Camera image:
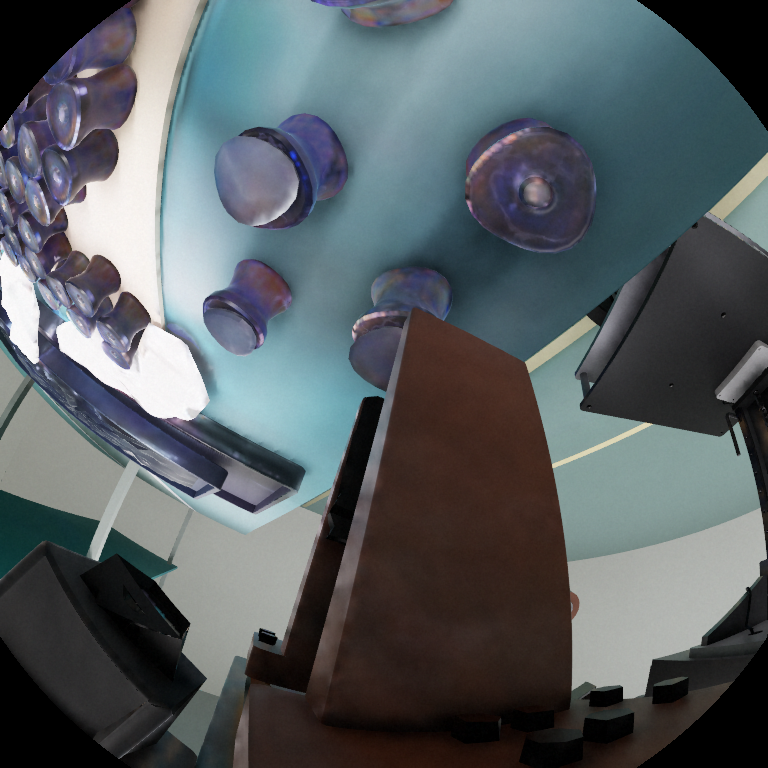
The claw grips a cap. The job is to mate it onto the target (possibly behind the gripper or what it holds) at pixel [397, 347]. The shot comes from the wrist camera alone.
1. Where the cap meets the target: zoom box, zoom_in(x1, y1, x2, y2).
zoom_in(310, 260, 490, 440)
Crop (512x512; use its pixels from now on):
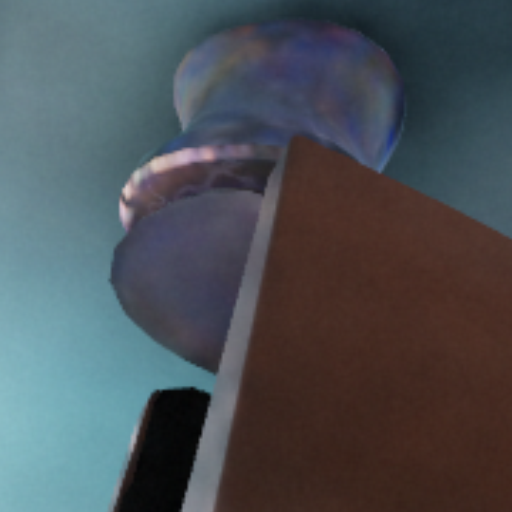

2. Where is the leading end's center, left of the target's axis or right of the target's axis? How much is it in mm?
Left, 0.2 mm

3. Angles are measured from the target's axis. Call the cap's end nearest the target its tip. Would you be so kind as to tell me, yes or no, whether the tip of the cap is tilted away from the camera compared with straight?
Yes

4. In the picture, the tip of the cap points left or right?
right

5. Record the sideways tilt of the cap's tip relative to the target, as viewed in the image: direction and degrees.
Right, 2.7°

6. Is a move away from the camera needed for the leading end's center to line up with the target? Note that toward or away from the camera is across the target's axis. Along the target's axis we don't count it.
Yes

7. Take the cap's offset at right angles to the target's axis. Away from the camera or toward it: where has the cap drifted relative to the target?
Toward it

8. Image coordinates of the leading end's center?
[234, 287]

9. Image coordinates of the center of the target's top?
[249, 247]

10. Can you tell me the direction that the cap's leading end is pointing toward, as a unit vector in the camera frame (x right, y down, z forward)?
[0.26, -0.66, 0.71]

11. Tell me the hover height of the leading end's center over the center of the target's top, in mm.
5.4 mm

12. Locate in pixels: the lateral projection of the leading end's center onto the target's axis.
[235, 293]

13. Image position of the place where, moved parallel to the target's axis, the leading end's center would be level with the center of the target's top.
[248, 241]
